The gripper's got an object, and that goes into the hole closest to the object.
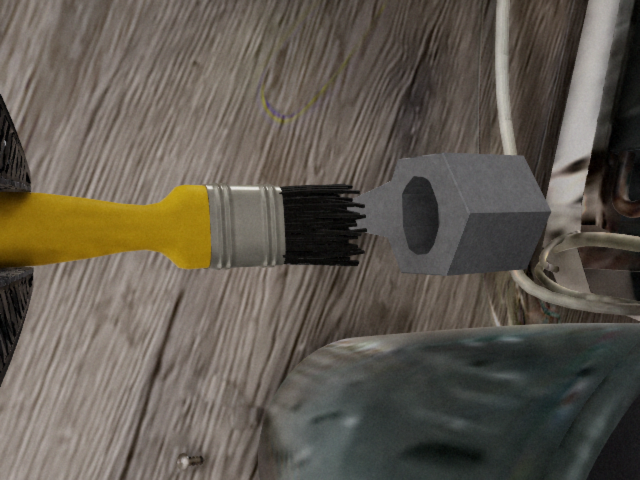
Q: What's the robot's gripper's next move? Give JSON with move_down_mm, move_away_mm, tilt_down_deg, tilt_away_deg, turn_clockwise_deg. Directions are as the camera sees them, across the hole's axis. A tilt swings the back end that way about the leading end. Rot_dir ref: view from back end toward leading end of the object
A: {"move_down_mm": -2.7, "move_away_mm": -0.4, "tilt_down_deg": 1, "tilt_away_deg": 2, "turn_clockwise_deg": 0}
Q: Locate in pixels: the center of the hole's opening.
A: (420,215)
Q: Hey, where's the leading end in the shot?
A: (353,224)
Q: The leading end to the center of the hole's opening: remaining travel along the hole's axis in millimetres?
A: 30 mm
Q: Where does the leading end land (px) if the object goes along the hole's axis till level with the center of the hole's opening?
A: (419,222)
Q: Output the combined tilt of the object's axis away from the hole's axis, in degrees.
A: 1.8°
